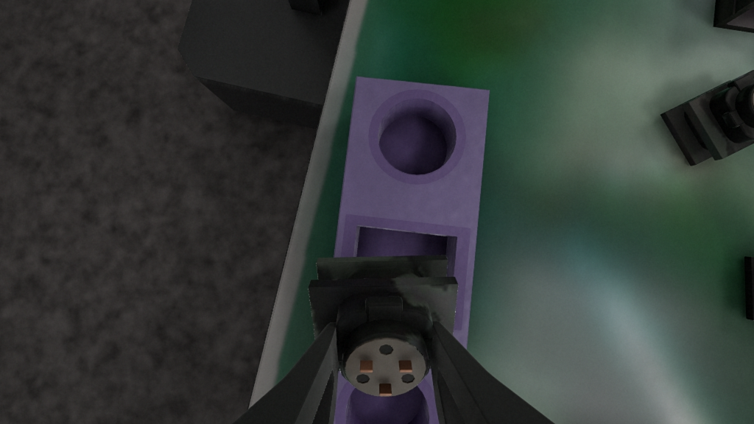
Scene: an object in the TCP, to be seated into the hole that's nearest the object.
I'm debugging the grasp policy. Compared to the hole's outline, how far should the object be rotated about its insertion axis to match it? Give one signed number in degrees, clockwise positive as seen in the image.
7.6°
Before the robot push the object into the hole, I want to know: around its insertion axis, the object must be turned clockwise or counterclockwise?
Clockwise
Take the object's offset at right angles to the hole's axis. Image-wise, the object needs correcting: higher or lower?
Higher
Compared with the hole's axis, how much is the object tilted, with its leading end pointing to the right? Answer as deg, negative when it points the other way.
-1.3
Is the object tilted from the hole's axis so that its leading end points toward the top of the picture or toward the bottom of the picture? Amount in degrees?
Up, 27.4°
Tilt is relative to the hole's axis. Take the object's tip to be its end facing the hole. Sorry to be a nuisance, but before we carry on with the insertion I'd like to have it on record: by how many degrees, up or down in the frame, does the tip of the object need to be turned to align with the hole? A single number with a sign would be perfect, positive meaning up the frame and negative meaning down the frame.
-27.4°
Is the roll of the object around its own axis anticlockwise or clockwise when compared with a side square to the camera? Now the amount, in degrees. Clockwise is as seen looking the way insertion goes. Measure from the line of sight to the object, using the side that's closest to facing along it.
Clockwise, 1.2°
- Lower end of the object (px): (382, 296)
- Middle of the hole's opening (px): (402, 271)
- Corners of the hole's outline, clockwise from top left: (356, 225), (457, 236), (449, 318), (347, 306)
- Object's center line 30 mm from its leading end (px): (384, 354)
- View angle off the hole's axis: 7.8°
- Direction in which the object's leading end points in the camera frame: [-0.01, -0.39, 0.92]
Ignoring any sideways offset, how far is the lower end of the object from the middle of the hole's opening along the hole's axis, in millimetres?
Hard to tell when looking along the axis: roughly 18 to 35 mm. A look from the side would help.
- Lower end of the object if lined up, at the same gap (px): (407, 279)
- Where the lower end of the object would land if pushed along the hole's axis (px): (382, 285)
